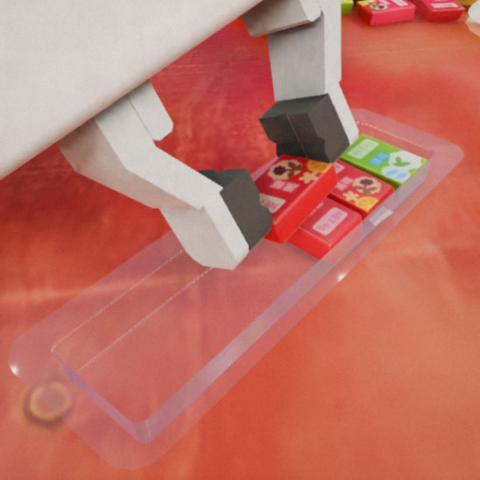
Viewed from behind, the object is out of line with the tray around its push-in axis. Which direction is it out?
Counterclockwise
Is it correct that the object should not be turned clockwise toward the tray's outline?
No
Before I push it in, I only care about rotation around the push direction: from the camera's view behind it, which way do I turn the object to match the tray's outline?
Clockwise
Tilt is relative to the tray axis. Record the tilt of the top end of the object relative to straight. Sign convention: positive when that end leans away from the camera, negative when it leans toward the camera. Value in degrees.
2°
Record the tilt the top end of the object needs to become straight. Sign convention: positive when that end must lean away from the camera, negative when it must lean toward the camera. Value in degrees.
-2°
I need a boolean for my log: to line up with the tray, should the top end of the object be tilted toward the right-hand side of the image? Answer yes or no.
yes
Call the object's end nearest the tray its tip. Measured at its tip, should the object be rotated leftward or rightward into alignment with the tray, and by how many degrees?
Leftward, 15°
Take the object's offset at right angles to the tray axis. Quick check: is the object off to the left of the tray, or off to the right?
It's off to the right.
